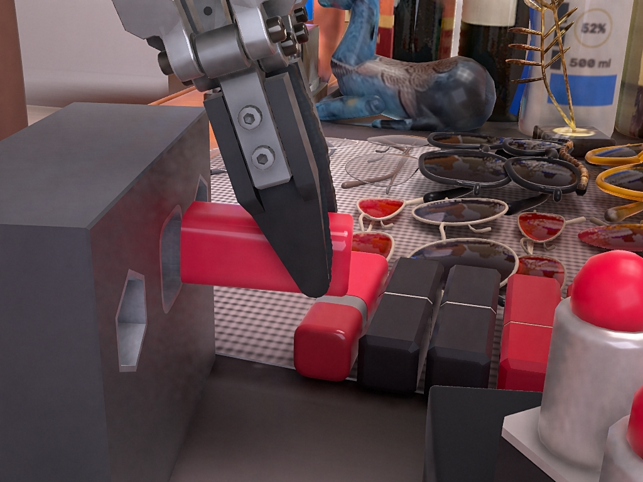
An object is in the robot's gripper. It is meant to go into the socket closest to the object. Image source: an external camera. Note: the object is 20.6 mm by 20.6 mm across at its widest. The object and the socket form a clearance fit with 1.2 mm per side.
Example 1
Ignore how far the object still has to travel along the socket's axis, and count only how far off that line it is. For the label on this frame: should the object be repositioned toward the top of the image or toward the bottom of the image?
Bottom

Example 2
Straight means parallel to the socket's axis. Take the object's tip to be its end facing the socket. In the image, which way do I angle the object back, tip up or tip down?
Tip down

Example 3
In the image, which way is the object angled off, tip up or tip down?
Tip up

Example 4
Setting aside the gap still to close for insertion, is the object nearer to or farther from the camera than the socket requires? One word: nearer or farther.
farther

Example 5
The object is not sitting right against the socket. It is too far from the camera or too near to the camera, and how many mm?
Too far from the camera, by 7 mm.

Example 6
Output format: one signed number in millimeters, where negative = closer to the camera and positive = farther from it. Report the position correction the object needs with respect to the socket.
-7
